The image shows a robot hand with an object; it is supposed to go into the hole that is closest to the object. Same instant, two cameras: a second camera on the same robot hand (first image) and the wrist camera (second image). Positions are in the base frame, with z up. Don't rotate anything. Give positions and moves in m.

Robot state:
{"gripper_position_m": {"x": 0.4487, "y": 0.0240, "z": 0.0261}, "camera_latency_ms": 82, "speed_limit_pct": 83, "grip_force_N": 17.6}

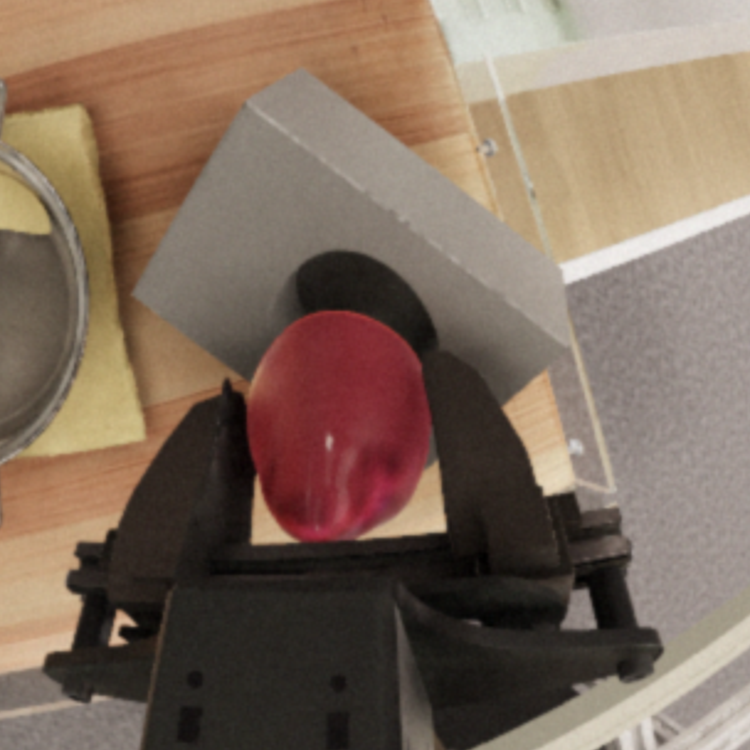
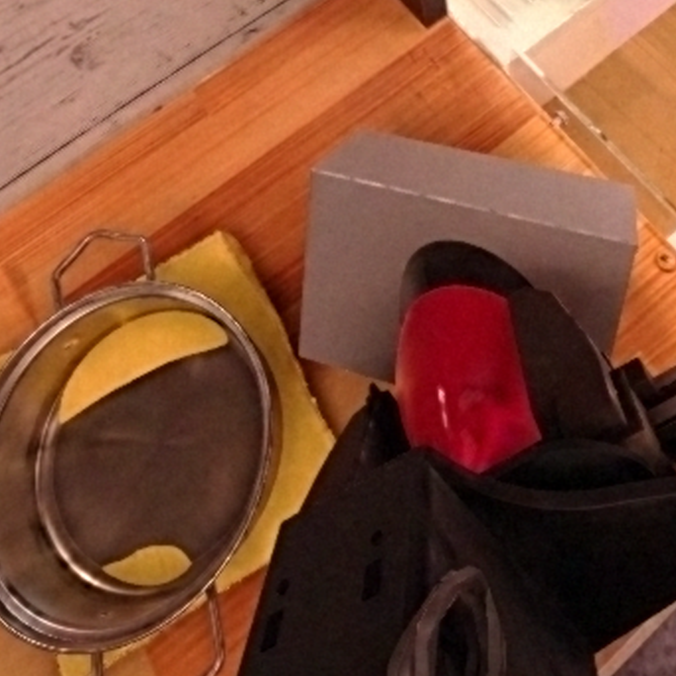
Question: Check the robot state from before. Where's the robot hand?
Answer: {"x": 0.4487, "y": 0.0240, "z": 0.0261}

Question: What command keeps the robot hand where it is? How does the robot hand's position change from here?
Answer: {"x": 0.0000, "y": 0.0000, "z": 0.0000}
